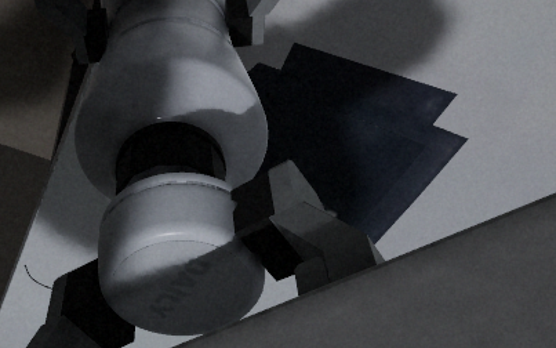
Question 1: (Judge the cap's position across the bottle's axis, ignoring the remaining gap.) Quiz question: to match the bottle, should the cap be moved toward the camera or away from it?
Away from it
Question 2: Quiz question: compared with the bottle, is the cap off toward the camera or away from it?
Toward it
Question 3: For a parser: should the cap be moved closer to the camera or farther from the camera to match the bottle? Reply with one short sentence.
It should be moved farther from the camera.
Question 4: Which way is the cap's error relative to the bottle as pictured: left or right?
Right
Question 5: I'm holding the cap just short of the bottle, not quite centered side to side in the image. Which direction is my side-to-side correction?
Leftward.
